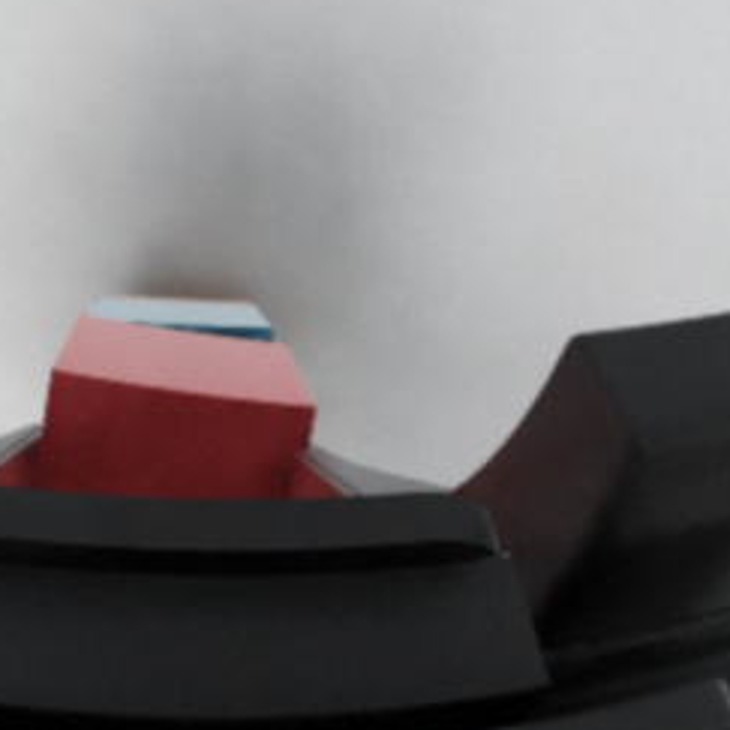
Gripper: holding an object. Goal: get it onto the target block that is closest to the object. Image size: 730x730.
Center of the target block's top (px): (174,412)
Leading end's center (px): (165,424)

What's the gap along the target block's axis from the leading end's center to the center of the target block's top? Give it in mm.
Hard to tell when looking along the axis: roughly 1 to 23 mm. A look from the side would settle it.
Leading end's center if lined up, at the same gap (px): (175,434)
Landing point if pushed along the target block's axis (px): (165,403)

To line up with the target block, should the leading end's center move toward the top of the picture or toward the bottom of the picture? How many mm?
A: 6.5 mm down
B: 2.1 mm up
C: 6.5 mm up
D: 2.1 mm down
D

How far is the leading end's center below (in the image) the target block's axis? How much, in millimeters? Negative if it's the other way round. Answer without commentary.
-2.1

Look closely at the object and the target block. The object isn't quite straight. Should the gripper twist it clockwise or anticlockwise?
anticlockwise

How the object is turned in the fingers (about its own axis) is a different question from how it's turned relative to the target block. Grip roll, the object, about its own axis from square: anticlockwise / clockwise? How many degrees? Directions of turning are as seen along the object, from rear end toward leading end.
Clockwise, 7 deg

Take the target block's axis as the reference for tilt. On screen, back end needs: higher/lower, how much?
Higher, 5°

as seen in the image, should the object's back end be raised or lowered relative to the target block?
it should be raised.

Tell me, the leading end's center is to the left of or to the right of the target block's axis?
Left

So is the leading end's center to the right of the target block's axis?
No
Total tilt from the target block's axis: 5 deg
